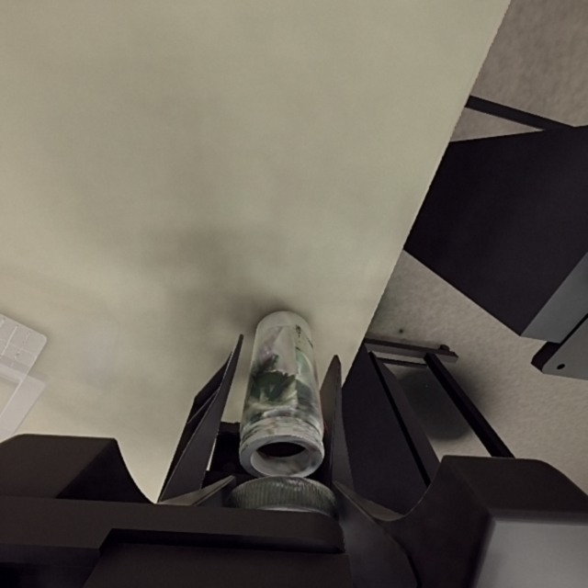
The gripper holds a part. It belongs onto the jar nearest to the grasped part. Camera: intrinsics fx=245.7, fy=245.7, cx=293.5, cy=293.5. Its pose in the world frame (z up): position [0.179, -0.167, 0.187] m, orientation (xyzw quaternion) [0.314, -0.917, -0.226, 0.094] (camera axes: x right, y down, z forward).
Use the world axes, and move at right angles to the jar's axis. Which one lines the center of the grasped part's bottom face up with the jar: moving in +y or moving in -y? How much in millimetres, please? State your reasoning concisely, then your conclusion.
Move right ≈ -0.3 mm, along [-0.80, -0.60, 0.00]
Move away from the camera ≈ -3.0 mm, along [-0.60, 0.80, 0.00]
y: -0.3 × -0.6 + -3.0 × 0.8 = -2.2 mm
So: 2.2 mm -y
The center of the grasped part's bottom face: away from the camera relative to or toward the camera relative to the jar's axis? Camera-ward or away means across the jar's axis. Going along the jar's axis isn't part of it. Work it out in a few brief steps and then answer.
Leading end at (281, 503), jar at (281, 460)
Gap along the axis ≈ 17.6 mm
Pushed straight on, it lands at (282, 463)
Its miss has a component of 3.1 px away from the camera
Scale that way ≈ 1.03 px/mm
Offset = 3.1 / 1.03 = 3.0 mm
So: away
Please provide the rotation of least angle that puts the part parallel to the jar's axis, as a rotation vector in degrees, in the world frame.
[1, 0, 0]
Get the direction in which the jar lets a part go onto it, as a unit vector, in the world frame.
[0.00, 0.00, -1.00]
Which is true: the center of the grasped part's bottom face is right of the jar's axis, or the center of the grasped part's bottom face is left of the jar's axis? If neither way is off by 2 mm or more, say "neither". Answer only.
neither
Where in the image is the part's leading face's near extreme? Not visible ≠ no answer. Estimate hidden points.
(281, 474)
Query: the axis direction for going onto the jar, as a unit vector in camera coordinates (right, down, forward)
[-0.03, -0.47, 0.88]
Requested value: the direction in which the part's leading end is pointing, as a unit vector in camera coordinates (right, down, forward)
[-0.02, -0.49, 0.87]
